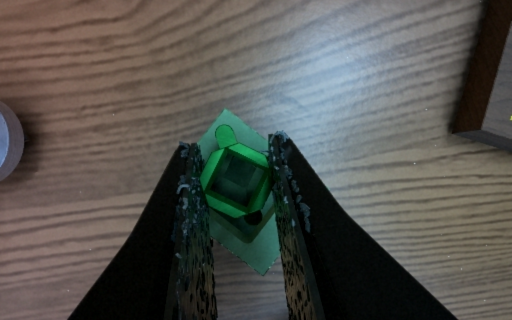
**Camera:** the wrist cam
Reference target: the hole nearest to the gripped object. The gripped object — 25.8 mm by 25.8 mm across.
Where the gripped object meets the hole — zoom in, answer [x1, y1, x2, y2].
[120, 50, 380, 310]
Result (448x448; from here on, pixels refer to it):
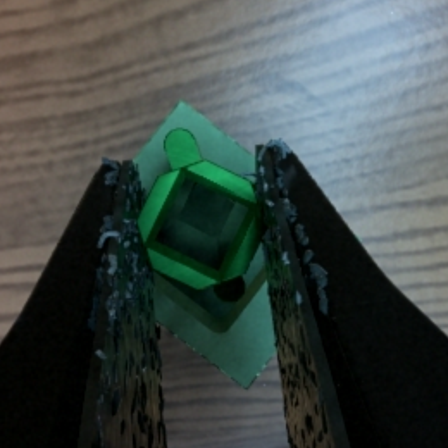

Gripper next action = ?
Turn the gripped object 12 degrees clockwise, as seen from its rear end. Move the gripped object 12.4 mm down in the image. Then guide it straight in.

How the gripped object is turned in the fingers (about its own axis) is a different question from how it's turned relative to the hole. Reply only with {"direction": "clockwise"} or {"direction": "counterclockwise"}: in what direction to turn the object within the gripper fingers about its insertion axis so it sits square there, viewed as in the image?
{"direction": "counterclockwise"}

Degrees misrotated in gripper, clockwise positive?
+32°

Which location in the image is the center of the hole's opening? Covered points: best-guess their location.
(211, 257)

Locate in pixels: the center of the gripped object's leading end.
(207, 208)

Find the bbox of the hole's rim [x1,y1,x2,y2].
[129, 176, 292, 338]

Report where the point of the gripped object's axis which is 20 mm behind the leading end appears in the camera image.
(205, 214)

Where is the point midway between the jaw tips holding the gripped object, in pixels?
(198, 172)

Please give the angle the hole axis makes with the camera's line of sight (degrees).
7

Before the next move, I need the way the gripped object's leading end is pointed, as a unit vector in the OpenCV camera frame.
[-0.03, -0.01, 1.00]

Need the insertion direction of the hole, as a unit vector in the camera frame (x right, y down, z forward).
[-0.04, 0.01, 1.00]

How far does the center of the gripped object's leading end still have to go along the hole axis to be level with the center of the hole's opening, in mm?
Can't tell exactly from nearly end-on: about 3 to 17 mm. A side view would settle it.

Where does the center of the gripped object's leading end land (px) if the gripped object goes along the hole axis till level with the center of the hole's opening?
(207, 208)

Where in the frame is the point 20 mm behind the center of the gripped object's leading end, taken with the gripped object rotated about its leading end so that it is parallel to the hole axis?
(206, 211)
